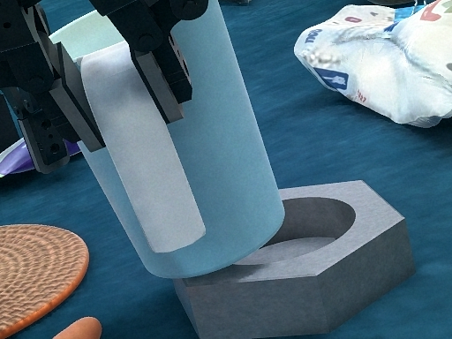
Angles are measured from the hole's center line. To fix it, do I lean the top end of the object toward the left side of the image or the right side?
Right side
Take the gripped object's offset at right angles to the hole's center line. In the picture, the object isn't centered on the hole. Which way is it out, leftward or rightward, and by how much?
Leftward, 27.5 mm
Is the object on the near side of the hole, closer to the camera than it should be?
Yes
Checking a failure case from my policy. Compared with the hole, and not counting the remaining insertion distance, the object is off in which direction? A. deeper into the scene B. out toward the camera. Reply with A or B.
B
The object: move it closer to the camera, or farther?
Farther
